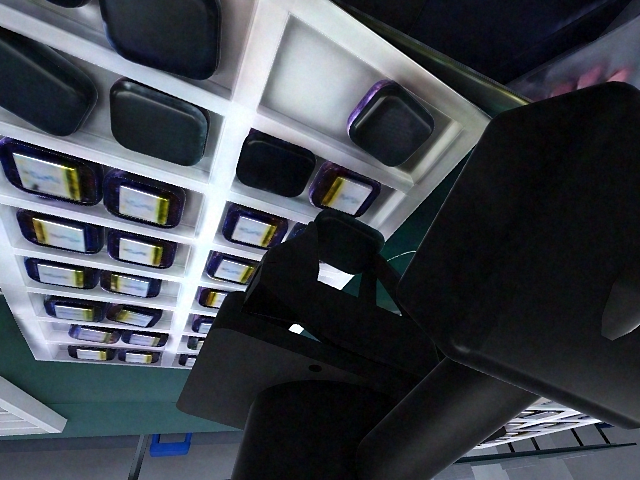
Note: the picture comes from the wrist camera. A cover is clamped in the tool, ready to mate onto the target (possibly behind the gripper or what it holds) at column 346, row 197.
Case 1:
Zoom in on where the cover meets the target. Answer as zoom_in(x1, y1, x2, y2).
zoom_in(240, 120, 410, 290)
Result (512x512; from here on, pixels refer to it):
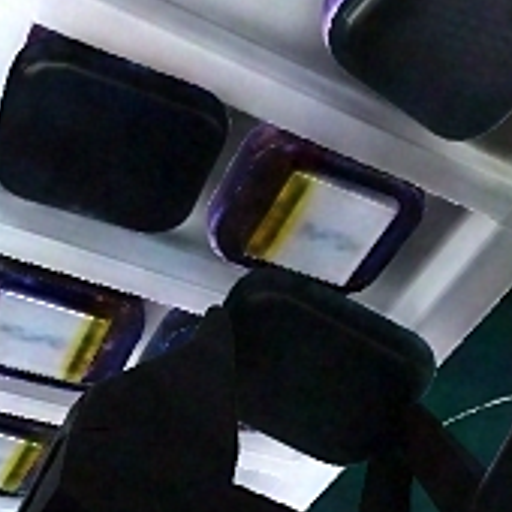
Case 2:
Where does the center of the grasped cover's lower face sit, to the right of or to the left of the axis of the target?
left
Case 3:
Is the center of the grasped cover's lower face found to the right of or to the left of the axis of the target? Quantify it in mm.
9.4 mm left
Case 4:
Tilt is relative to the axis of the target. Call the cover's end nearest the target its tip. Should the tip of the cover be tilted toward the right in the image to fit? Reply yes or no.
no
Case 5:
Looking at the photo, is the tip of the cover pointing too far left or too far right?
It's pointing too far right.
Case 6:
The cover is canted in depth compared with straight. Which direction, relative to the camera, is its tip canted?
Away from the camera
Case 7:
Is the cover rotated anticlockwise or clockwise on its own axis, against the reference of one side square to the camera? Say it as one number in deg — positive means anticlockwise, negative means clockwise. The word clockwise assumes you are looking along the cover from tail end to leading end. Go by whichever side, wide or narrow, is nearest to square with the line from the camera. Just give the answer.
-23.7
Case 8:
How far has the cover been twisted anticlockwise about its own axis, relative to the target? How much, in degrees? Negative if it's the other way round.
0.4
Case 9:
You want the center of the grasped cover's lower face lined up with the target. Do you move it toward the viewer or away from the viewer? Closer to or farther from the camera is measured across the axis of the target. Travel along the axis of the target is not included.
toward
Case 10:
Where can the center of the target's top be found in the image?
(320, 233)
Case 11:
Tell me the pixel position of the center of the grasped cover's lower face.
(309, 371)
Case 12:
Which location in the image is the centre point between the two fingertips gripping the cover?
(303, 373)
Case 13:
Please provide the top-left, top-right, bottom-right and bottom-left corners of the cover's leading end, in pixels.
(253, 248), (456, 352), (358, 476), (173, 388)
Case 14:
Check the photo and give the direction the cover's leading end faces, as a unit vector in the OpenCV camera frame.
[0.13, -0.54, 0.83]
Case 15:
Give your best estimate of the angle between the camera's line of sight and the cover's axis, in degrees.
33.5
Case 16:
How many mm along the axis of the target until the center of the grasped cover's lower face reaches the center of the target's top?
38.3 mm
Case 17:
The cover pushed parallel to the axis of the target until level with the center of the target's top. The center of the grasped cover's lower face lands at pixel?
(285, 254)
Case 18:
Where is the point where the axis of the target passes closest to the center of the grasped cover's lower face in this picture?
(351, 349)
